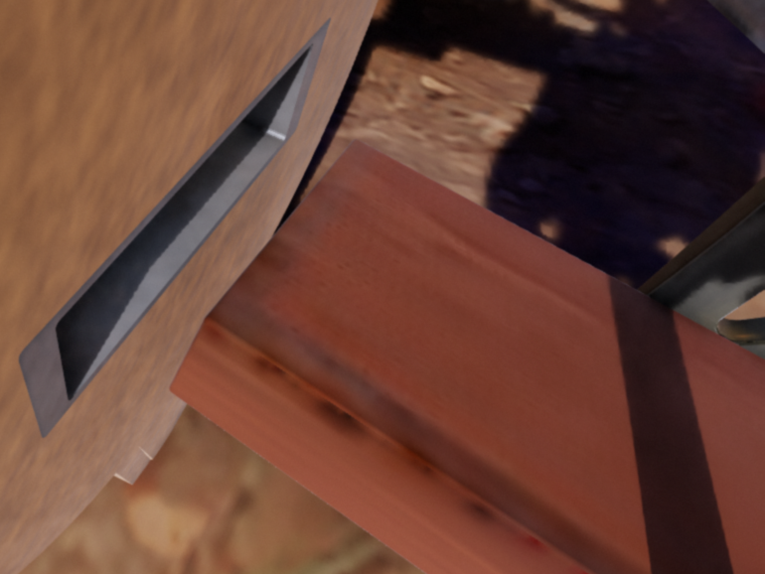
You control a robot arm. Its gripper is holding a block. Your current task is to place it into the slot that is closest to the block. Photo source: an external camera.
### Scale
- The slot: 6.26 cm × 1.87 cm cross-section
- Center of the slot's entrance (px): [201, 206]
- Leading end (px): [272, 247]
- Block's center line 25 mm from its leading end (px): [405, 329]
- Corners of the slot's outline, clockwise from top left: [314, 41], [285, 139], [68, 402], [54, 325]
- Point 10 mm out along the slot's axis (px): [265, 238]
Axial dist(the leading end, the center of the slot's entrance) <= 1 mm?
No
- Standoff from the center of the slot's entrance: 8 mm
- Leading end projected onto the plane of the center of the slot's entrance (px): [230, 226]
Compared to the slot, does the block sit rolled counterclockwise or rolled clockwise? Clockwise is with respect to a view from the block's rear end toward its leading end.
Clockwise
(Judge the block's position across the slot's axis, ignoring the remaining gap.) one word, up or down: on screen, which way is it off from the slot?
down
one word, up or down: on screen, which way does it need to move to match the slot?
up
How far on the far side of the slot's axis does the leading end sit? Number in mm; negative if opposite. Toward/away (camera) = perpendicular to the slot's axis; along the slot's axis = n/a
22
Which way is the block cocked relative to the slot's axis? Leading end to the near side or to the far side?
Near side
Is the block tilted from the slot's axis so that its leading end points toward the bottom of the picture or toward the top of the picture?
Up
